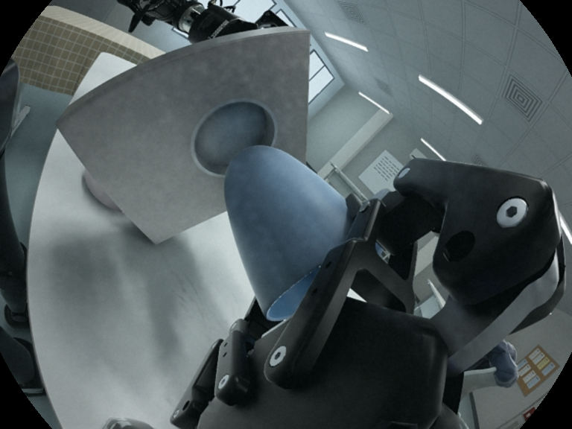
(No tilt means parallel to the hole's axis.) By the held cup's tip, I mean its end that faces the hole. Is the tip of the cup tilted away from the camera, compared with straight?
Yes

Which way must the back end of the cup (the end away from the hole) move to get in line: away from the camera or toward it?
Away from the camera

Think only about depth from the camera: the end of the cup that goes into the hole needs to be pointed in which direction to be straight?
Toward the camera

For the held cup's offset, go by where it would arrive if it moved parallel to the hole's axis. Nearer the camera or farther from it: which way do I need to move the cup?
Nearer the camera.

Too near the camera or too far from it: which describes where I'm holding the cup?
Too far from it.

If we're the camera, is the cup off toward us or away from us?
away from us
